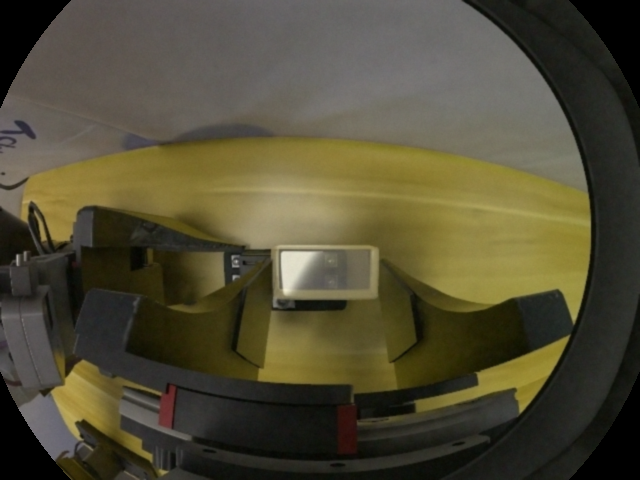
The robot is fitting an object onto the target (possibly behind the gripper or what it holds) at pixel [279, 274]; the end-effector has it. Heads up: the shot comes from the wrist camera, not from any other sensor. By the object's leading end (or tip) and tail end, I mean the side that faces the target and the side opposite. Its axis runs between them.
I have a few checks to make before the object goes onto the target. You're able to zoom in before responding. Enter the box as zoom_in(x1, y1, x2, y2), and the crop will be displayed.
zoom_in(180, 150, 500, 470)
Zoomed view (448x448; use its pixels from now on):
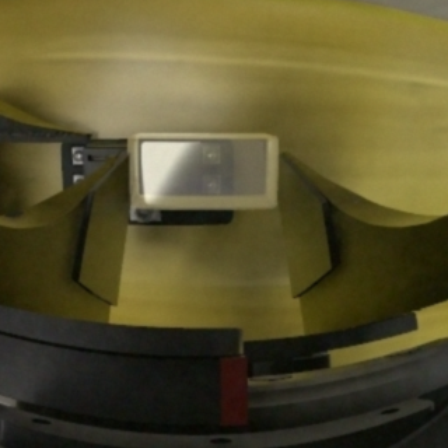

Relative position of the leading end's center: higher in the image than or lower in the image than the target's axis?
higher

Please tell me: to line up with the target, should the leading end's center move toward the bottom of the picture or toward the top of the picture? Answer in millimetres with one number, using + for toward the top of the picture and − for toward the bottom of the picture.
-4.9

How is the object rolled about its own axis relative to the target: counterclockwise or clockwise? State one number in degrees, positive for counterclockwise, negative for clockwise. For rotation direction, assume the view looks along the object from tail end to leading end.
-1
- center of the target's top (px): [138, 174]
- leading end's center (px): [202, 166]
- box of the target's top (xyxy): [81, 145, 199, 201]
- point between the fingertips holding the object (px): [203, 150]
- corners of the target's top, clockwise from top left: [81, 146], [198, 145], [199, 201], [83, 200]
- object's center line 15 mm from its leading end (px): [202, 170]
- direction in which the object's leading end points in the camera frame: [0.01, -0.02, 1.00]
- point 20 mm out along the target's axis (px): [131, 181]

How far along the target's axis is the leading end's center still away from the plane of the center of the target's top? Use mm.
Can't tell exactly from nearly end-on: probably 0 to 14 mm. A side view would settle it.
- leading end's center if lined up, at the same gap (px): [137, 175]
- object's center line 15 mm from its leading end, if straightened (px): [203, 170]
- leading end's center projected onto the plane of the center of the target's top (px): [202, 165]
